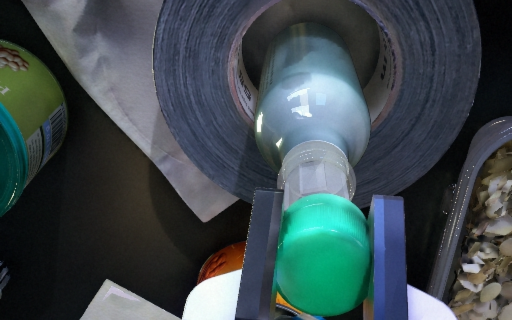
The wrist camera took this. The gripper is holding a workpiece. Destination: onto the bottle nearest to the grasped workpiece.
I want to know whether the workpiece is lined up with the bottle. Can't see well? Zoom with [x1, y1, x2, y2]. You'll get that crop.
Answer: [240, 150, 410, 320]
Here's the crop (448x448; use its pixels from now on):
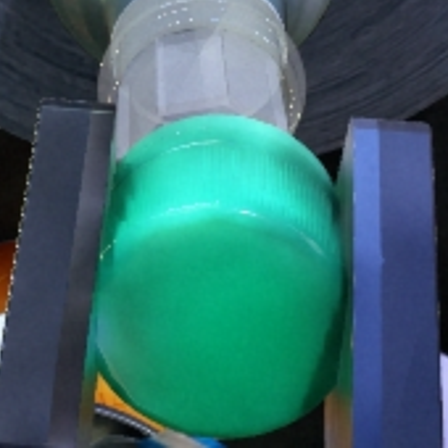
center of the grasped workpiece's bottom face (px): (219, 223)
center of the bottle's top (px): (208, 173)
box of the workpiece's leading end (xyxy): [99, 113, 342, 328]
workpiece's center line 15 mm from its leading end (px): (218, 297)
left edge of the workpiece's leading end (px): (99, 229)
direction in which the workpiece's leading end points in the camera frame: [0.12, -0.35, 0.93]
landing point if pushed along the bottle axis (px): (213, 157)

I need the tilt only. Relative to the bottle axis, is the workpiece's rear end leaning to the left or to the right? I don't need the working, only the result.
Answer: left

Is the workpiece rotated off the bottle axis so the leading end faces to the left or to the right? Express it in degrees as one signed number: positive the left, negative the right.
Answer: -3

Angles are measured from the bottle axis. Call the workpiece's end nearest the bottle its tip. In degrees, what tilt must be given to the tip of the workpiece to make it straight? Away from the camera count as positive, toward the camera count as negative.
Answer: -6°

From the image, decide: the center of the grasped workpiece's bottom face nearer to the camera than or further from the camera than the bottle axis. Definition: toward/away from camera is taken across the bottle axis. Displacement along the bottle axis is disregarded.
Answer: nearer
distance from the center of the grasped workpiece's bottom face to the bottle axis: 2.2 mm
